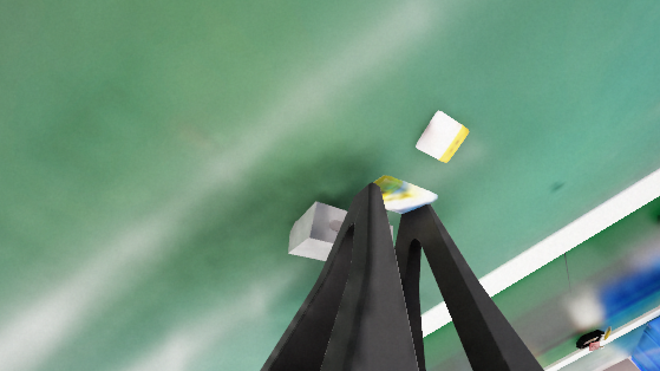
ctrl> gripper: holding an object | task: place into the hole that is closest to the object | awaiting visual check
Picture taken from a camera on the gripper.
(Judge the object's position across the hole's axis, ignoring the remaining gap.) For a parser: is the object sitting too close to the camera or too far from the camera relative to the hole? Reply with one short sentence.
It is too far from the camera.
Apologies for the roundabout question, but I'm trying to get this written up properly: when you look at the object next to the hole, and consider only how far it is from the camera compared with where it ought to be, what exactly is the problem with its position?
It's too far from the camera
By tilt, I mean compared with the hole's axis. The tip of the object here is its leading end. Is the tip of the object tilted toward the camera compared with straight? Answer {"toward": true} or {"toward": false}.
{"toward": false}
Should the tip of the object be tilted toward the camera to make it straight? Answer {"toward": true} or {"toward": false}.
{"toward": true}
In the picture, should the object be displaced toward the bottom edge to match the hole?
Yes
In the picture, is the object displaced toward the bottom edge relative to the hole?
No
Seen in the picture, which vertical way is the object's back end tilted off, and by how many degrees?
Down, 2.8°
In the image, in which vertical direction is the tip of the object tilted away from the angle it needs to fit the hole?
Up
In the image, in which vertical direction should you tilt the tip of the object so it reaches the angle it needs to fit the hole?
Down
